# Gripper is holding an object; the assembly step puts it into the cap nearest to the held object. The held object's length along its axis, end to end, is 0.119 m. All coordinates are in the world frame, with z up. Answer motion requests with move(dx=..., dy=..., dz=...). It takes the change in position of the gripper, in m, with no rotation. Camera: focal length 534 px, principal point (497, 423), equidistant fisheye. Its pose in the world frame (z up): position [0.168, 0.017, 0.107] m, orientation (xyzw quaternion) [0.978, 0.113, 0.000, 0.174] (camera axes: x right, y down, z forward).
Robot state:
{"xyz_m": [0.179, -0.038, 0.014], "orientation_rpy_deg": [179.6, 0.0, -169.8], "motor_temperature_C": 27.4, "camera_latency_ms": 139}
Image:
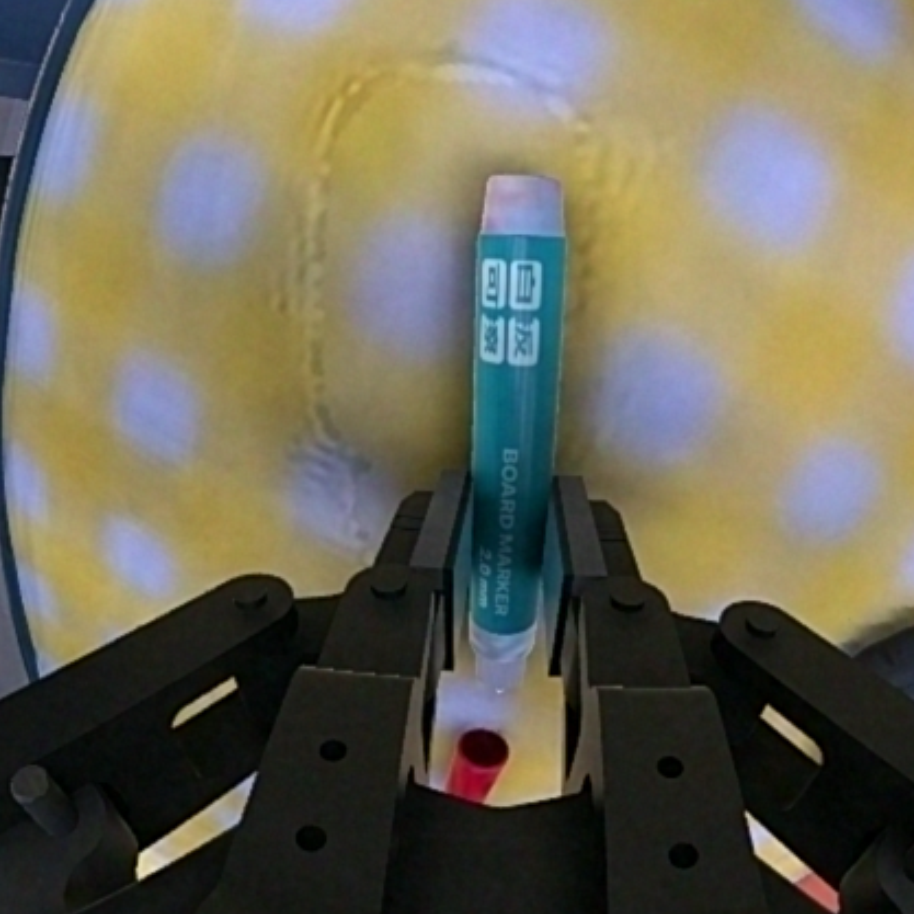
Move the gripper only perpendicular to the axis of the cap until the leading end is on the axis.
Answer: move(dx=0.002, dy=0.000, dz=-0.003)
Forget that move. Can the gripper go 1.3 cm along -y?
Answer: move(dx=0.000, dy=-0.013, dz=0.000)
